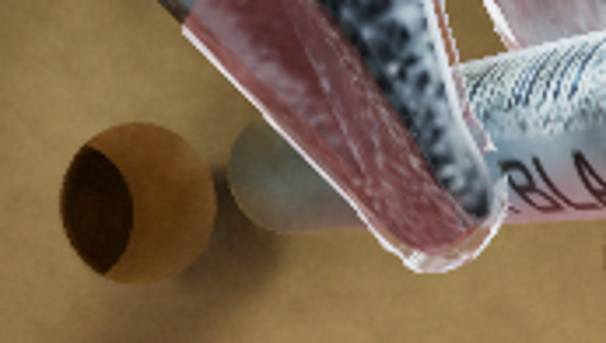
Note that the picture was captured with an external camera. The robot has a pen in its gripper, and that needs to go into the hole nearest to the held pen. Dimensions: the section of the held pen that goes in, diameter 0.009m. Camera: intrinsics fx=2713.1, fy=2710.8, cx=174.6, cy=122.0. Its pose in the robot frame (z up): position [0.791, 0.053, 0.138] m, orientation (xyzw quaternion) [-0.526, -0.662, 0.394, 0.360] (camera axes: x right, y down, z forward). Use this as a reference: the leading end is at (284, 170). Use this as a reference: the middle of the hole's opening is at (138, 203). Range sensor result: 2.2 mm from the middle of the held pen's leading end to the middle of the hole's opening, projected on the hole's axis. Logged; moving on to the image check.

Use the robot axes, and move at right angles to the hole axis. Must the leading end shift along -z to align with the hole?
yes
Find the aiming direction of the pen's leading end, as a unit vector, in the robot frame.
[-0.77, -0.41, -0.49]
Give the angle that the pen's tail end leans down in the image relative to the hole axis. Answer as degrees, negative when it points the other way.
0
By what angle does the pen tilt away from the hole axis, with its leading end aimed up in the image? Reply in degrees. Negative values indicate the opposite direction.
0
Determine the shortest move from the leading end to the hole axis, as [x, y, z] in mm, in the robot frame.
[5.4, -8.3, -1.1]
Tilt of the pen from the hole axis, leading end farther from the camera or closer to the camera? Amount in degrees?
1° farther
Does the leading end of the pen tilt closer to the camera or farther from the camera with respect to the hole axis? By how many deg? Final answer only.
1° farther
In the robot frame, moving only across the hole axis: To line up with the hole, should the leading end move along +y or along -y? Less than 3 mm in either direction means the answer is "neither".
-y
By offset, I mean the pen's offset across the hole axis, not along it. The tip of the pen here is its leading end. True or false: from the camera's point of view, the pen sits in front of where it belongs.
False
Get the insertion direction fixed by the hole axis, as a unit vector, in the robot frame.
[-0.76, -0.43, -0.49]
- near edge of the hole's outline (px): (60, 214)
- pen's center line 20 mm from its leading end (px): (393, 155)
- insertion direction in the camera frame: [-0.31, 0.07, 0.95]
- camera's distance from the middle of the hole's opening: 18.4 cm
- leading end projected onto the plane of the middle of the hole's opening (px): (273, 172)
